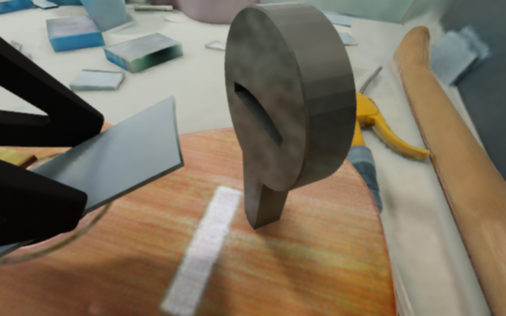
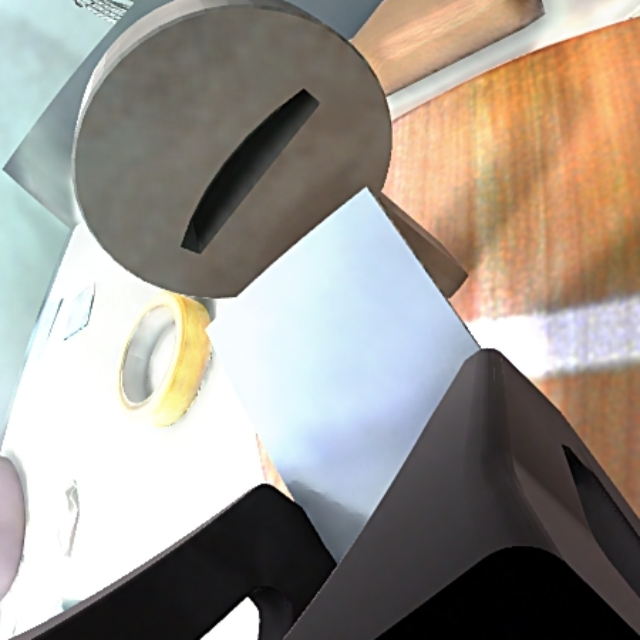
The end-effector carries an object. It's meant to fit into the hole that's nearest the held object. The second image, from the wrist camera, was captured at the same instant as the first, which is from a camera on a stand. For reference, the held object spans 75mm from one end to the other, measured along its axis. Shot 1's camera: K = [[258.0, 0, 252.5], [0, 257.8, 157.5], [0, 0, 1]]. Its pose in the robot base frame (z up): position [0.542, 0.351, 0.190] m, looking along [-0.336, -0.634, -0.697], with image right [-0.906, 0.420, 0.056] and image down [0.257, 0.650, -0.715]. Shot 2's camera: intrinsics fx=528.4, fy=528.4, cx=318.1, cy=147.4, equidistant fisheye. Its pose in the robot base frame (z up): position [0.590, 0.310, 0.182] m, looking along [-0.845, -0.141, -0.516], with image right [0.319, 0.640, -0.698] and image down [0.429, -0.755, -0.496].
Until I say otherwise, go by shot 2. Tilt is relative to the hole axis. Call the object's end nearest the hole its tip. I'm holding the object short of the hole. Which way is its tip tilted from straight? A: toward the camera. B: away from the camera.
A
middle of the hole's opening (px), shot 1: (255, 107)
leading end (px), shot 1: (176, 124)
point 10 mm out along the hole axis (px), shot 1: (227, 113)
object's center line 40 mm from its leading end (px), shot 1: (70, 179)
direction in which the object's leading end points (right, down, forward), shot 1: [0.89, -0.44, -0.09]
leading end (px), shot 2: (278, 265)
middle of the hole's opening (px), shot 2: (240, 172)
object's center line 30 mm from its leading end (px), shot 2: (391, 452)
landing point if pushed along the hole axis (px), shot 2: (240, 175)
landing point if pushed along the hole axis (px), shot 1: (254, 107)
